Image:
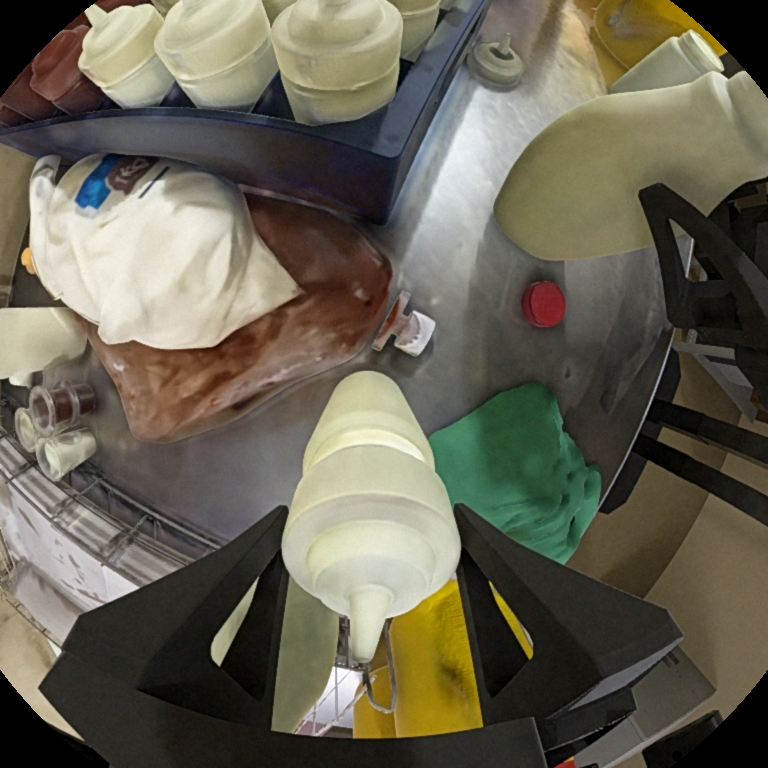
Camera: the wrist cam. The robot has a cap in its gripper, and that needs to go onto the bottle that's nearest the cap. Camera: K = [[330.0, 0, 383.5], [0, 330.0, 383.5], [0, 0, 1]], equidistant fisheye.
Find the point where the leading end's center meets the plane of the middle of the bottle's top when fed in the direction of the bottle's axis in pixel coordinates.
[371, 507]
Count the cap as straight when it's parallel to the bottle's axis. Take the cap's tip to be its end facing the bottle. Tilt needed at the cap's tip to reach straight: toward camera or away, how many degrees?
Away, 7°
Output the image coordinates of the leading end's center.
[371, 513]
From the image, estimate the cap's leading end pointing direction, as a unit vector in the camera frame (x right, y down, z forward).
[-0.03, -0.30, 0.95]
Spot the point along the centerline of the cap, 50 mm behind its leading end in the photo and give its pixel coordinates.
[371, 641]
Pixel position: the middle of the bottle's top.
[369, 506]
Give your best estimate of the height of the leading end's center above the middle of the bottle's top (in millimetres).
4.4 mm
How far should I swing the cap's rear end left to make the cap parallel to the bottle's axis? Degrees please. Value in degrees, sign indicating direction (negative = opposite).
-2
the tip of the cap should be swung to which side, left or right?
left
